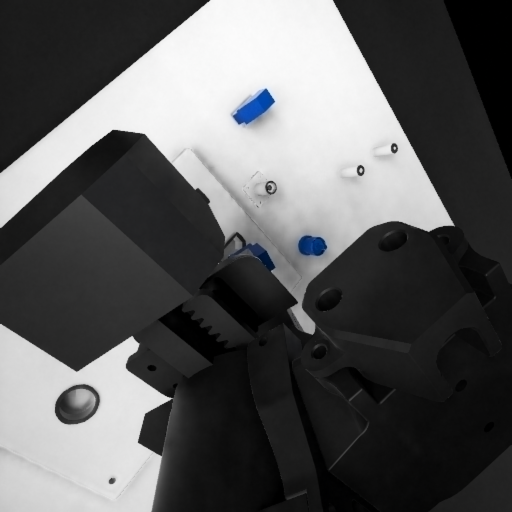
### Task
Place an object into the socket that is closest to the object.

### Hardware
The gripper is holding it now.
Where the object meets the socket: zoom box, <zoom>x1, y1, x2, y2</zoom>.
<zoom>180, 210, 280, 310</zoom>
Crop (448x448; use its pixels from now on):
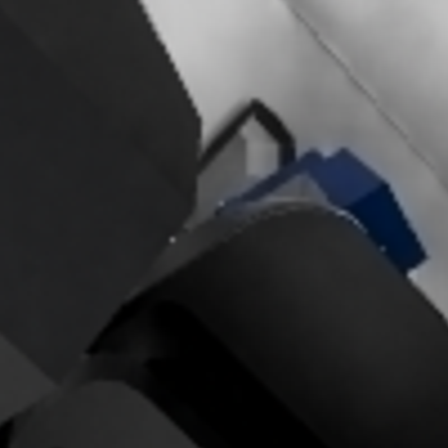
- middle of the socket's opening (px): (234, 186)
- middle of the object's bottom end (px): (277, 203)
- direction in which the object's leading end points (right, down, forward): [-0.33, -0.30, 0.90]
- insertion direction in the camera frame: [-0.49, -0.09, 0.87]
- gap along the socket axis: 6.1 mm
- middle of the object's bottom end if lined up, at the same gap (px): (253, 189)
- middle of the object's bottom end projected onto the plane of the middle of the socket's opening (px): (257, 199)
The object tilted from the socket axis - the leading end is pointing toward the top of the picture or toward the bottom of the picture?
up
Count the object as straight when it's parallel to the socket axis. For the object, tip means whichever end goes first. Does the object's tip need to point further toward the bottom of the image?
Yes
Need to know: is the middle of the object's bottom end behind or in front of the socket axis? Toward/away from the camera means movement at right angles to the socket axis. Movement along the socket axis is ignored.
behind
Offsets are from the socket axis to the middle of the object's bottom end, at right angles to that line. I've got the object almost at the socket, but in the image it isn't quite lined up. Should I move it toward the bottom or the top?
top
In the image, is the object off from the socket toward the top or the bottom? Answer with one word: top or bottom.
bottom
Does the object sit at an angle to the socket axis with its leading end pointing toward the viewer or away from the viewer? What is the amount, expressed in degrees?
away, 7°
